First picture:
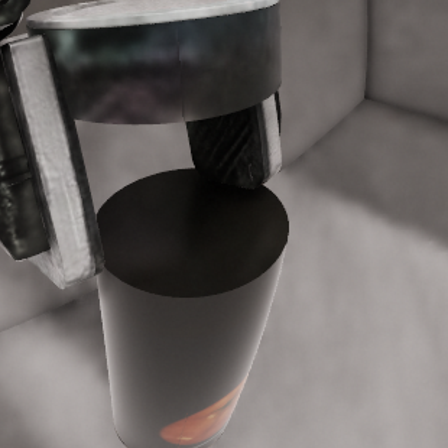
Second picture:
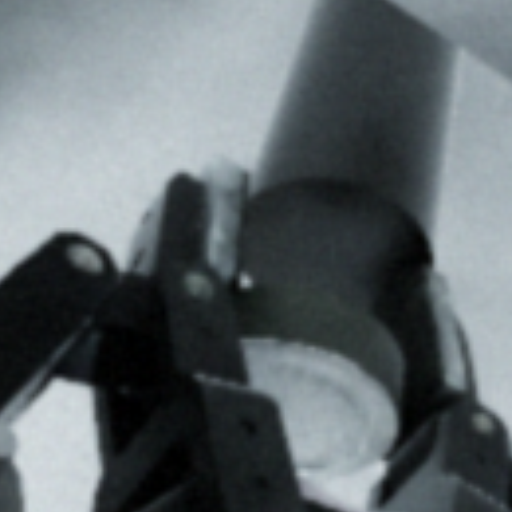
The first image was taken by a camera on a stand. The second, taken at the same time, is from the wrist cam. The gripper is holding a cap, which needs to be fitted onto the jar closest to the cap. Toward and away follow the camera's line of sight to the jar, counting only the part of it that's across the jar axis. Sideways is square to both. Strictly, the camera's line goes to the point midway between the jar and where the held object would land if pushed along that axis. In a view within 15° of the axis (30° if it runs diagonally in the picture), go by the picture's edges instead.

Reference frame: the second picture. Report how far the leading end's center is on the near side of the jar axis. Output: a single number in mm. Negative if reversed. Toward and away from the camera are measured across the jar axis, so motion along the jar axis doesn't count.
3.6
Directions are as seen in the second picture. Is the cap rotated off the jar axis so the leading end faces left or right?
left
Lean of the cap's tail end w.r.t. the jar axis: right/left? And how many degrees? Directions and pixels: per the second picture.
3.8° right
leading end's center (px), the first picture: (158, 78)
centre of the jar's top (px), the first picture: (190, 220)
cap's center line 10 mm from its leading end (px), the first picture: (153, 18)
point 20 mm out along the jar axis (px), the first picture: (189, 130)
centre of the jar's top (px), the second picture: (331, 254)
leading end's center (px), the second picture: (287, 360)
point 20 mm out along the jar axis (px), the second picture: (312, 332)
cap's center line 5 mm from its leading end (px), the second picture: (283, 383)
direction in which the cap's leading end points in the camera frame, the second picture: [0.12, -0.58, 0.80]
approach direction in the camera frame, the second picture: [0.18, -0.57, 0.80]
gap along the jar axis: 30.3 mm
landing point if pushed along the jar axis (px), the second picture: (318, 238)
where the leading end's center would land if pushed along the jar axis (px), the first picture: (167, 225)
